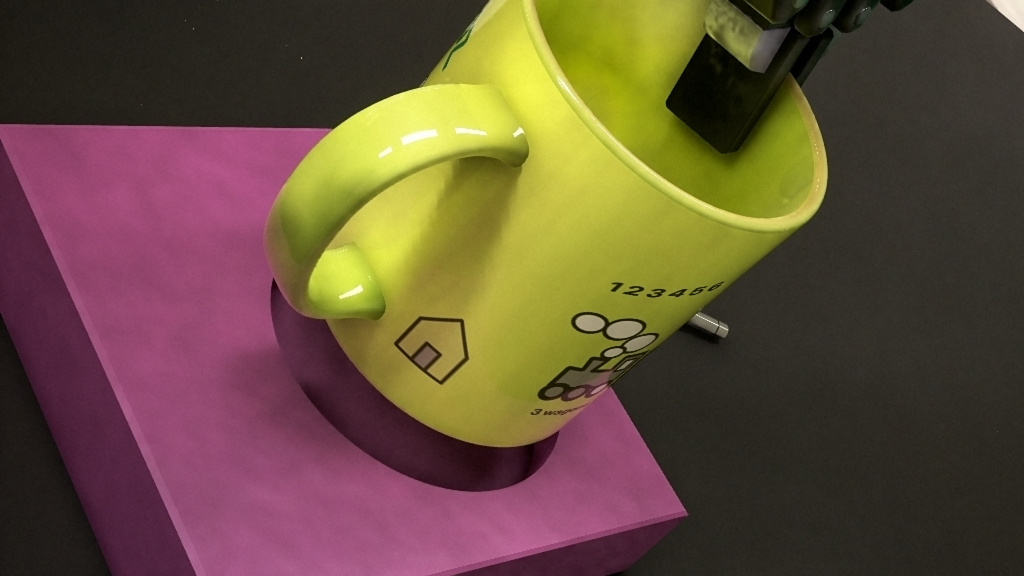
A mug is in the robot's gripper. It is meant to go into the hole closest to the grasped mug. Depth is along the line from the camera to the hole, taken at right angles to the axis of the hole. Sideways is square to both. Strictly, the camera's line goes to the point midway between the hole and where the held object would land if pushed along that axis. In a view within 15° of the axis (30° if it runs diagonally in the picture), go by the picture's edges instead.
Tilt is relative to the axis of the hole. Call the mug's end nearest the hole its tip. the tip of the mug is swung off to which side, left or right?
left

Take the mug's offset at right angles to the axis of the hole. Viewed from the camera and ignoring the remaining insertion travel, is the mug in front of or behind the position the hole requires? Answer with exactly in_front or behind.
behind

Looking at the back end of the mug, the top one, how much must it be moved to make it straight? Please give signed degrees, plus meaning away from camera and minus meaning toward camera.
+2°

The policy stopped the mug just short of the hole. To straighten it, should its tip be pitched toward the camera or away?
Its tip should be pitched toward the camera.
